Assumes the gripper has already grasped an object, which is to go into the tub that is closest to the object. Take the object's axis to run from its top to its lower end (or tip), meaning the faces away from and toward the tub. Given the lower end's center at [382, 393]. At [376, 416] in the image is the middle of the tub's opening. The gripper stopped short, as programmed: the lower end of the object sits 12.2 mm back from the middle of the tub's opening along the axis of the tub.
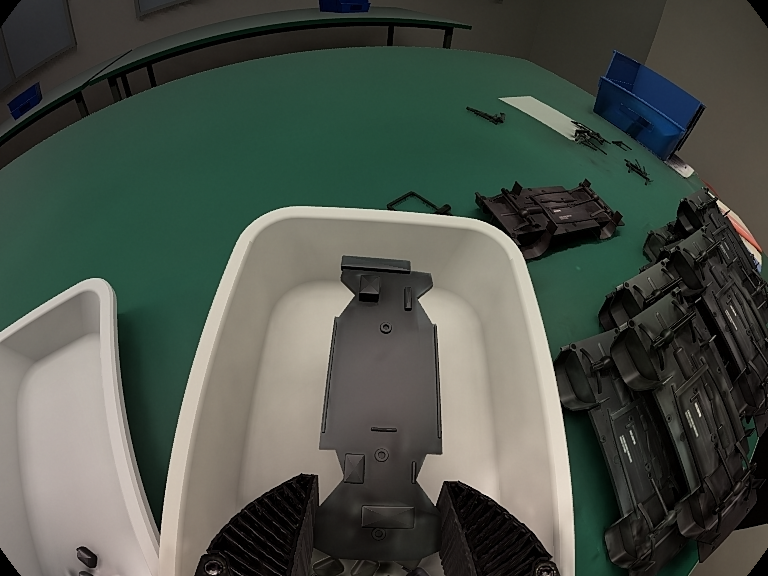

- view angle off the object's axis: 17°
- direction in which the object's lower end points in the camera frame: [-0.09, 0.58, 0.81]
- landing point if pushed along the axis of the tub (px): [381, 401]
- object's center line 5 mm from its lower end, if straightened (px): [383, 389]
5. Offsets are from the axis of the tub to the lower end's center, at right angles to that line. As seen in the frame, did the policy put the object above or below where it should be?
Above
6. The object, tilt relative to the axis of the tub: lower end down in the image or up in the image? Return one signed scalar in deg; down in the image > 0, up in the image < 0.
-1
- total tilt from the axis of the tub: 1°
